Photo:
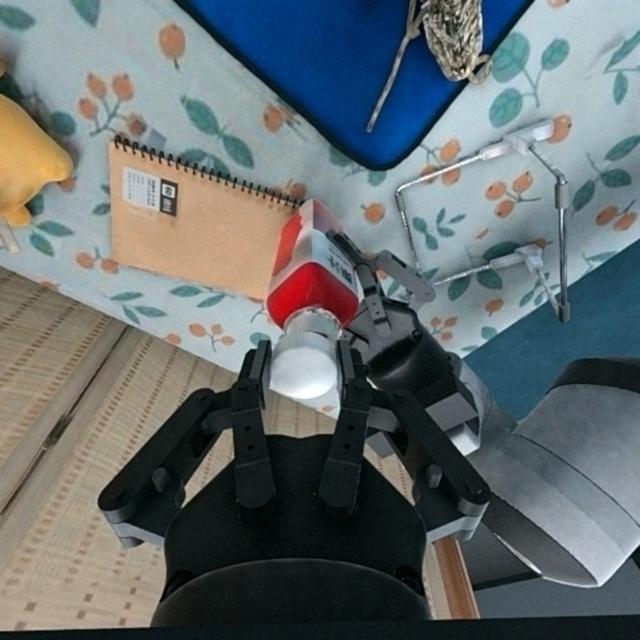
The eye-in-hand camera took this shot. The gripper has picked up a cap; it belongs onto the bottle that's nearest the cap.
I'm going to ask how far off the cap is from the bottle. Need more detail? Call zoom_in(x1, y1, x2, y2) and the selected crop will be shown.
zoom_in(250, 300, 360, 410)
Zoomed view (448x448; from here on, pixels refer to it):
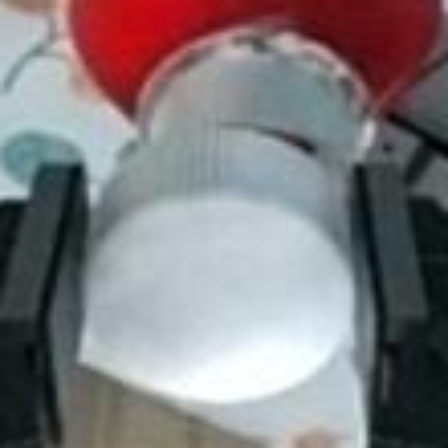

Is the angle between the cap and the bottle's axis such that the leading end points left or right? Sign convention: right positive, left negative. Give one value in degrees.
+0.2

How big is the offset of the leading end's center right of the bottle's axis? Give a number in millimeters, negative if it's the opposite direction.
-5.2

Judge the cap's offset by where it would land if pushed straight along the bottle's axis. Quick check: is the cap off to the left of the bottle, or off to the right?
It's off to the left.

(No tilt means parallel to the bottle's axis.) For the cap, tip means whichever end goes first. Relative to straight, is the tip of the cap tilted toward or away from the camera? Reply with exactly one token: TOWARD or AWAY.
AWAY

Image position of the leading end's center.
(220, 234)

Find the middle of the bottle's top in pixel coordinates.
(254, 198)

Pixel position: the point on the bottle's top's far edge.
(252, 268)

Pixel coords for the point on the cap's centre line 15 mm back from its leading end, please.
(218, 298)

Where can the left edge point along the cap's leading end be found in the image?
(89, 233)

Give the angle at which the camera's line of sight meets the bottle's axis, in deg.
45.0°

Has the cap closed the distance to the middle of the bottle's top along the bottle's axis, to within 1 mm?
no

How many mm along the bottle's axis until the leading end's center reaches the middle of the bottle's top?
7.5 mm

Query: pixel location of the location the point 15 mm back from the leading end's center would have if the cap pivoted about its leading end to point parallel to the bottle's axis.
(218, 309)

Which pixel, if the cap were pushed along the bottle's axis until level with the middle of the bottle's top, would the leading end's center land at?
(221, 200)
